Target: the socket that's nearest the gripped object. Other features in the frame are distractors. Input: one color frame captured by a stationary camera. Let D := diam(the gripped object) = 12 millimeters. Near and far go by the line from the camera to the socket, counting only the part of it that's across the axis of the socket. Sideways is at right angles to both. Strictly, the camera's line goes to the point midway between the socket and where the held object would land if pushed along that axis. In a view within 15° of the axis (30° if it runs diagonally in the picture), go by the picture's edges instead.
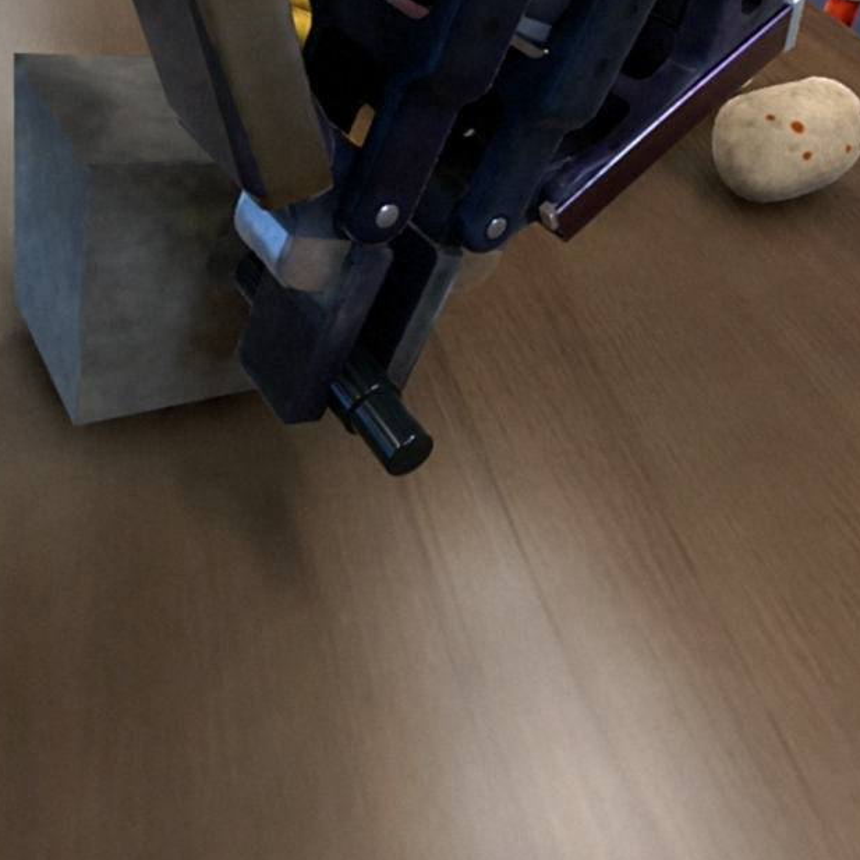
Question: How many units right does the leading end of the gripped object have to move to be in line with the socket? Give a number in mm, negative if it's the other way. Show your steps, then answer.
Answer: Leading end at x=260, y=269, socket at x=243, y=259
Gap along the axis ≈ 5.1 mm
Pushed straight in, it lands at x=249, y=255
Its miss has a component of 7.2 px right
Scale that way ≈ 4.8 px/mm
Offset = 7.2 / 4.8 = 1.5 mm
Final answer: -1.5
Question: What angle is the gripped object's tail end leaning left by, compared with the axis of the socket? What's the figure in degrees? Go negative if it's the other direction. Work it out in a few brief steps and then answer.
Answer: Leading end at x=260, y=269
50 mm back along its center line: x=391, y=431
If it were straight, that would be at x=388, y=432
The difference has a component of 3.2 px right
At about 5.84 px/mm, that's 3.2 / 5.84 = 0.5 mm
Its tail end leans asin(0.5 / 50) = 1° that way, so its leading end points left
Final answer: -1
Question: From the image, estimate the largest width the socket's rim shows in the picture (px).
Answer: 80
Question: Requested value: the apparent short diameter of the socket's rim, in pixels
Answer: 58
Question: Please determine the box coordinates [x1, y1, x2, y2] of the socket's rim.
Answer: [206, 225, 279, 291]
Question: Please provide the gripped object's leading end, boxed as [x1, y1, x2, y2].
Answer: [233, 244, 286, 293]
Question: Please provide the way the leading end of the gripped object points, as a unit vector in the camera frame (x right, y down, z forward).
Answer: [-0.53, -0.61, 0.58]
